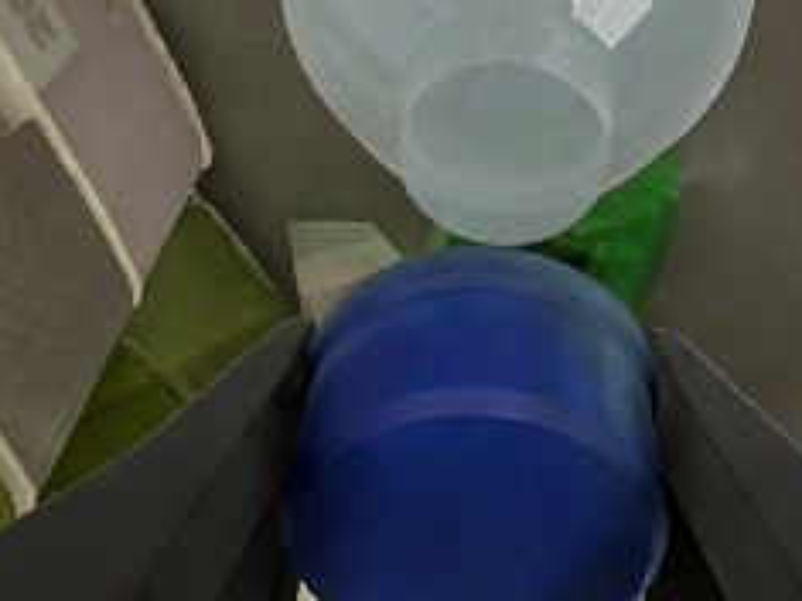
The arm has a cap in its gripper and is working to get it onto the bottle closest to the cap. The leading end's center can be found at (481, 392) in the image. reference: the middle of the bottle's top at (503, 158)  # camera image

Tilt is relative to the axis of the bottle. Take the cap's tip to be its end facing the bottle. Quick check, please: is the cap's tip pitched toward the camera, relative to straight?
No
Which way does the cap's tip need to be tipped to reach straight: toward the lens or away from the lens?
Toward the lens, by 2°.
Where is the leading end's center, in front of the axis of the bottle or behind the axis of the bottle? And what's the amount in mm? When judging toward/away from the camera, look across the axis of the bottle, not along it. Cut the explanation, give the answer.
Behind, 8 mm
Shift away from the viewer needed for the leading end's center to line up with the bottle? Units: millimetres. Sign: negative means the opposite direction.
-8
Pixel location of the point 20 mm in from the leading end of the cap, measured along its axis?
(473, 549)
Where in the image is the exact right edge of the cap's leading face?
(655, 403)
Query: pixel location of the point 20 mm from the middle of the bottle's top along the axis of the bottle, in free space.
(496, 255)
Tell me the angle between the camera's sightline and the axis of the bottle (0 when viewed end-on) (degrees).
31°
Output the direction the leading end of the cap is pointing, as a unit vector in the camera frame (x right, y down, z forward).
[0.01, -0.51, 0.86]
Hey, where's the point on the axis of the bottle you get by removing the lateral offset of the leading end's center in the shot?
(490, 334)
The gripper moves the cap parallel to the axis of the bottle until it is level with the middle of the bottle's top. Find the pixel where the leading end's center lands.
(495, 209)
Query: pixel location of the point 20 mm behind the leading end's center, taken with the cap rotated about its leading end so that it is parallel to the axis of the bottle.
(468, 554)
